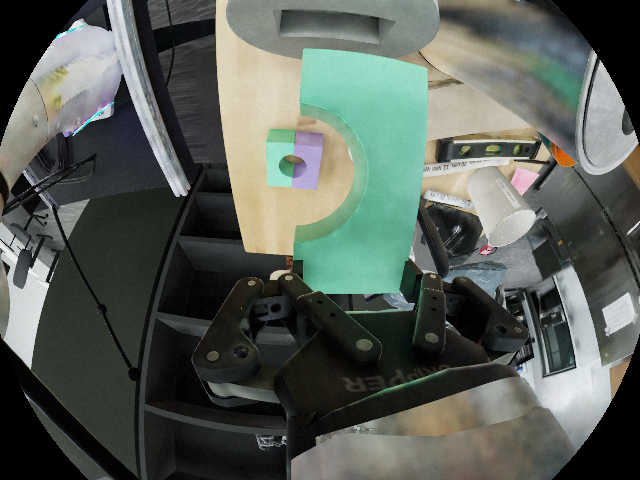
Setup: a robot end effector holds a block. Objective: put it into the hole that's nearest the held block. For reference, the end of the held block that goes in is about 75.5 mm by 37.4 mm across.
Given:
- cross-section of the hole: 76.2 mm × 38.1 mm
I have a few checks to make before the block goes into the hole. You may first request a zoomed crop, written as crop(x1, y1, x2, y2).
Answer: crop(160, 0, 540, 380)
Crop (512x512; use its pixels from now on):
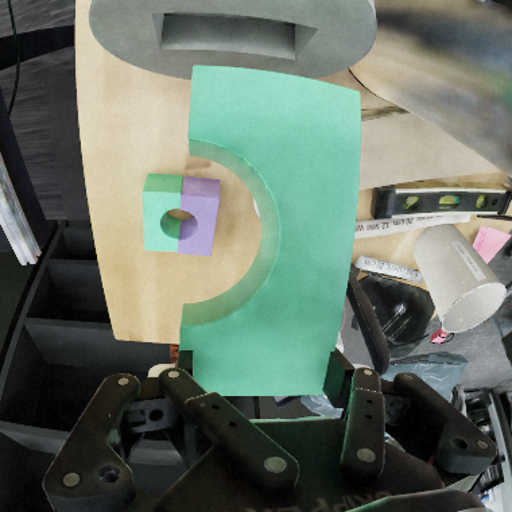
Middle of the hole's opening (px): (232, 34)
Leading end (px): (272, 87)
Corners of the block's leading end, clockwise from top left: (192, 63), (360, 91), (329, 112), (193, 94)
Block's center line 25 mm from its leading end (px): (270, 133)
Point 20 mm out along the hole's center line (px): (230, 65)
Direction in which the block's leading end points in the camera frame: [0.05, -0.94, -0.33]
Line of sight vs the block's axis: 65 degrees
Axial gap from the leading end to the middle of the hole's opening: 31.2 mm
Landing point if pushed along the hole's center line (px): (273, 37)
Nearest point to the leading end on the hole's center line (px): (229, 84)
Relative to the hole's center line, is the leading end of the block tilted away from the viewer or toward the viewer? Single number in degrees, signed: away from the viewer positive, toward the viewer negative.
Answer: 1
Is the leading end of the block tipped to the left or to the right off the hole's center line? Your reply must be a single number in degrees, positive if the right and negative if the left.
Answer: 0
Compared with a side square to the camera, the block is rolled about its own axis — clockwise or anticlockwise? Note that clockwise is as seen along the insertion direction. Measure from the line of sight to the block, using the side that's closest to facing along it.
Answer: Clockwise
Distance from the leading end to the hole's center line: 20.2 mm
